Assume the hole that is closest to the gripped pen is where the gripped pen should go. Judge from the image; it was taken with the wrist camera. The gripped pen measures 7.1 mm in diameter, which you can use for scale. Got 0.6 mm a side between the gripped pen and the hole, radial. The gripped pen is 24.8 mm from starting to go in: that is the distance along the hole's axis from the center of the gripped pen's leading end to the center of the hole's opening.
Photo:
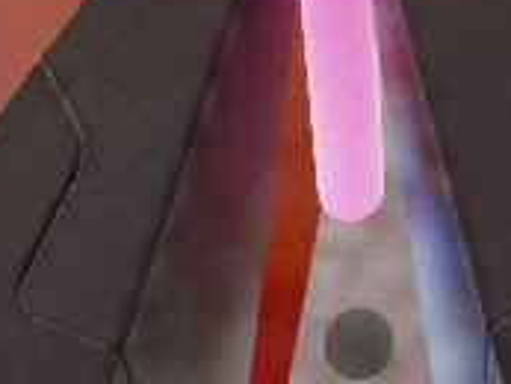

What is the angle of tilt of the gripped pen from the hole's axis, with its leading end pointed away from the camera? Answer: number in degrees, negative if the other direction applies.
-1
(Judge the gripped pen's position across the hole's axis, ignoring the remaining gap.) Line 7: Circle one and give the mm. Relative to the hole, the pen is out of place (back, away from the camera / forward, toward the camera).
Back, away from the camera, 2.6 mm
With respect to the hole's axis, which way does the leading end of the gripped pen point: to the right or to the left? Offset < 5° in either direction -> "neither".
neither
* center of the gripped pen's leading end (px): x=351, y=190
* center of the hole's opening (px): x=359, y=342
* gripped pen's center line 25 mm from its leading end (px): x=339, y=24
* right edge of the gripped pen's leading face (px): x=384, y=187
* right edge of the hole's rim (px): x=394, y=340
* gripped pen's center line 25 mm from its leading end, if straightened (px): x=343, y=27
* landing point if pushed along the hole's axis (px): x=357, y=320
